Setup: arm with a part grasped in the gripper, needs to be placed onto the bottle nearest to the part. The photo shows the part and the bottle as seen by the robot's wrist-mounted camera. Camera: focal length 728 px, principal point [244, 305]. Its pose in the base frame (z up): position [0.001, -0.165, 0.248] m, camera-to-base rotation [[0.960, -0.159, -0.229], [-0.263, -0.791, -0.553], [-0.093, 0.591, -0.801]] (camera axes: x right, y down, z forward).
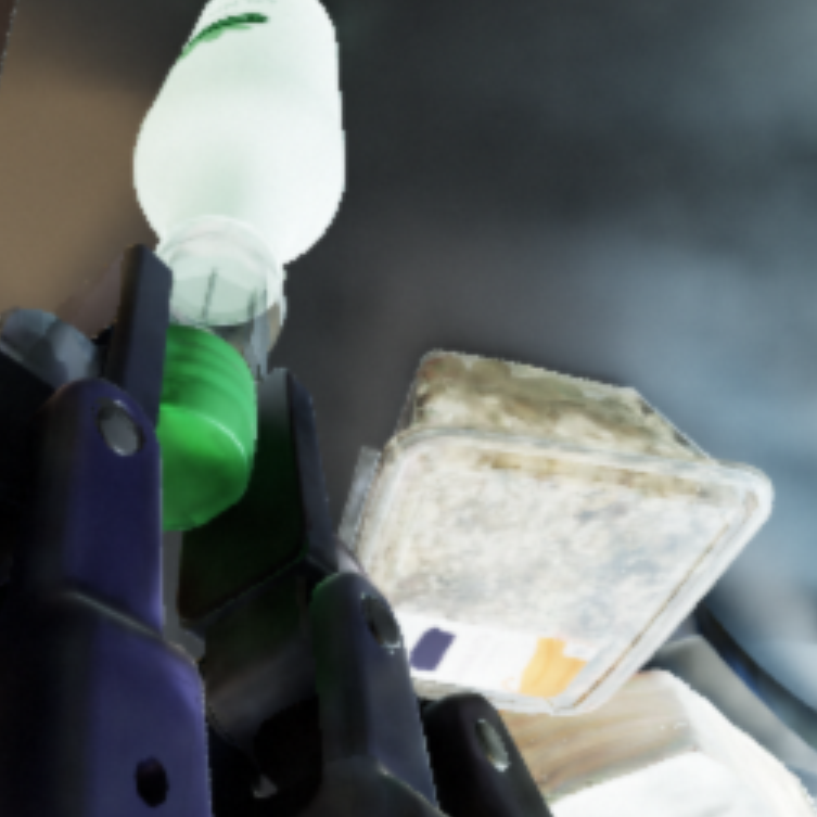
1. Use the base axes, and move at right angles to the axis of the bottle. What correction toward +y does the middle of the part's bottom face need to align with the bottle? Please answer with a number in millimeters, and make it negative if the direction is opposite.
-1.0
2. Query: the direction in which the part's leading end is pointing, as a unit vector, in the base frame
[-0.09, -0.01, -1.00]
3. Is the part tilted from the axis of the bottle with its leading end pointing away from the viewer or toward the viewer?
Away
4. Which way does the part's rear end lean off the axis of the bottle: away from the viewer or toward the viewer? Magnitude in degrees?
Toward, 3°
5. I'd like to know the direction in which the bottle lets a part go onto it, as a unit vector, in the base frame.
[0.00, 0.00, -1.00]
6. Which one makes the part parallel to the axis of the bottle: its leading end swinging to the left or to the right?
Right
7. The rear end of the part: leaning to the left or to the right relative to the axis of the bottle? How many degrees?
Right, 4°
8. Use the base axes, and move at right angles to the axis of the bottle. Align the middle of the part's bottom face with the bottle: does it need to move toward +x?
Yes
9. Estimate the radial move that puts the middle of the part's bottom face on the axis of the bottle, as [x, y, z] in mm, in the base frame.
[3.4, -1.0, 0.0]
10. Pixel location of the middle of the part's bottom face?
[170, 387]
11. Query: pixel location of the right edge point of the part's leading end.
[253, 402]
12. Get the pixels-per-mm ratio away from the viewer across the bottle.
4.8
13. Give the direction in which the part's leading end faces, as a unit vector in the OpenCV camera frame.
[0.01, -0.56, 0.83]
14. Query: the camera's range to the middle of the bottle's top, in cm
11.4 cm
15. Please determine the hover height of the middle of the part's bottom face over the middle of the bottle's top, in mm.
4.1 mm
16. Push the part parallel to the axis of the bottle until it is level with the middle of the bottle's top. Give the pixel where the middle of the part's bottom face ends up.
[174, 369]
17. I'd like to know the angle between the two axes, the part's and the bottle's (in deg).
5°
